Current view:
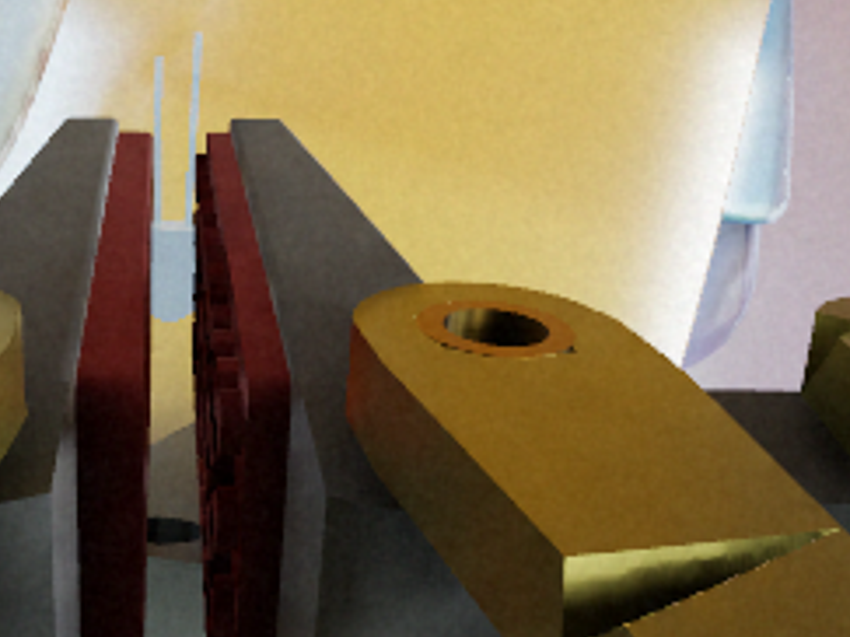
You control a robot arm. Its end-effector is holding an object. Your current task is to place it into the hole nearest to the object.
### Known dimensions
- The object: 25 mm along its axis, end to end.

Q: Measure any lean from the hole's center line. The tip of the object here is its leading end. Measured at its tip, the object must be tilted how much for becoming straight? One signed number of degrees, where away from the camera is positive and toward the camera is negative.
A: -5°
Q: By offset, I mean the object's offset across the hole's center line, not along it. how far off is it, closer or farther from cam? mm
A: closer, 6.4 mm
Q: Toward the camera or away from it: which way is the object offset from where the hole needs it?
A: Toward
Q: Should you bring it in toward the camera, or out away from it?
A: Out away from it
